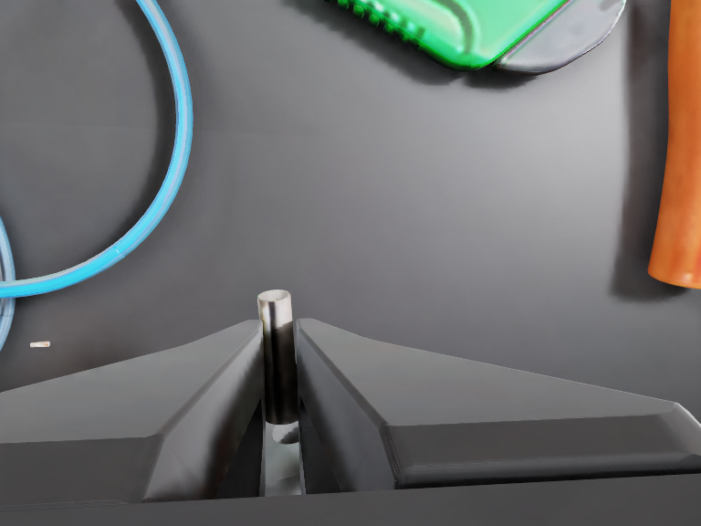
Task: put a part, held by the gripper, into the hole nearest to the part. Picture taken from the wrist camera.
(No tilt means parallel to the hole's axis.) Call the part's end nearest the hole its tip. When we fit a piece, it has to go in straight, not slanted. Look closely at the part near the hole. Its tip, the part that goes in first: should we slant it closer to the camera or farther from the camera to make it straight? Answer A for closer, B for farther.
B
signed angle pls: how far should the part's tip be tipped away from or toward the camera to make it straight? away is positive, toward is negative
+2°
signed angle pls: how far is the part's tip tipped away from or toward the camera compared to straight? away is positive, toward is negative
-2°
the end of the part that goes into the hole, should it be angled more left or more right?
right
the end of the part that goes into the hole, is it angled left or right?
left
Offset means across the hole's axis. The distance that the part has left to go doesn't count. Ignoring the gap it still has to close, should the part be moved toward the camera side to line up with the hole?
No
